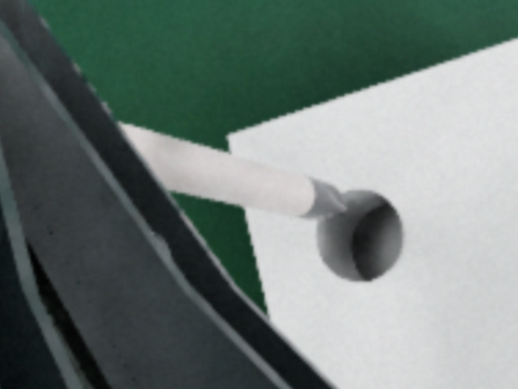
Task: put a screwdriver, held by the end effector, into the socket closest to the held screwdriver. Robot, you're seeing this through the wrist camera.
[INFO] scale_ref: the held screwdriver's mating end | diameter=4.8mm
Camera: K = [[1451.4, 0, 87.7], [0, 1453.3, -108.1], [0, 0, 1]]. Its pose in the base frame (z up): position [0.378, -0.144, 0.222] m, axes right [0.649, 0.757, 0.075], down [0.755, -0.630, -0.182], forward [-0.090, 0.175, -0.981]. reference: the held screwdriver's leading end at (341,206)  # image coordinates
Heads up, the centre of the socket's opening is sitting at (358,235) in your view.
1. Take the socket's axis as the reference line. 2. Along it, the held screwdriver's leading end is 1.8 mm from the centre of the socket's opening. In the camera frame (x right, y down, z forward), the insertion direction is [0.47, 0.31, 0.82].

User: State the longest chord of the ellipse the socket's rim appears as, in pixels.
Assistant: 93 px
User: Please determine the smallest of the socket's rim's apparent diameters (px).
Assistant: 88 px
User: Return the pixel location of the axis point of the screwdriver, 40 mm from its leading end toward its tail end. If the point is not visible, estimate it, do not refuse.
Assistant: (186,164)
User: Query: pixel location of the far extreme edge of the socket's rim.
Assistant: (318,218)
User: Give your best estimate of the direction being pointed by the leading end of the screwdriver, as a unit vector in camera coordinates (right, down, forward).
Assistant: [0.51, 0.28, 0.81]
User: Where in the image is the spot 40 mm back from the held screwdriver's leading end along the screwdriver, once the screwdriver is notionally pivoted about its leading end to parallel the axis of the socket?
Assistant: (202,149)
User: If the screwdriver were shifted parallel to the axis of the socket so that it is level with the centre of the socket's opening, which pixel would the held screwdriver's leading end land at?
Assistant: (346,208)
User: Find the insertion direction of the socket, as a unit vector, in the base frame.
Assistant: [0.47, 0.30, -0.83]
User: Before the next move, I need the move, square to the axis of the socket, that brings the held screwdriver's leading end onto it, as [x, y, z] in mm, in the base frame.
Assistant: [3.0, -1.1, 1.3]
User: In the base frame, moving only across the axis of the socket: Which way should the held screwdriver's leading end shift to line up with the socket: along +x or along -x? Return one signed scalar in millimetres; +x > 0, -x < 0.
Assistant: 3.0
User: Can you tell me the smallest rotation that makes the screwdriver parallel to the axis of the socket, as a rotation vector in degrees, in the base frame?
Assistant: [-3, 0, -1]
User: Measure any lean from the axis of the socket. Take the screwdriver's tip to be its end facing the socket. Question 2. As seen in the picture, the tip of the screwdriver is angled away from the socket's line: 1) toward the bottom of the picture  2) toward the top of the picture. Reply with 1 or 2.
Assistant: 2
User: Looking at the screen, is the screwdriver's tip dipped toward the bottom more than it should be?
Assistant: No
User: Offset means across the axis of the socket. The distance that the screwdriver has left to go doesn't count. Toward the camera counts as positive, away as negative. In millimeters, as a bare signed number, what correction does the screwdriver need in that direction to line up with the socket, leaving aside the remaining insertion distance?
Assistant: 2.5
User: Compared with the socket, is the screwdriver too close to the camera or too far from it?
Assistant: Too far
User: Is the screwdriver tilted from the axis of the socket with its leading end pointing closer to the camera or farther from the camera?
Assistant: Closer
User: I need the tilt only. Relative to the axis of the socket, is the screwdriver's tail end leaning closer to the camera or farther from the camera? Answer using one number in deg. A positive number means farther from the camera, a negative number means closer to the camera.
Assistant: 2
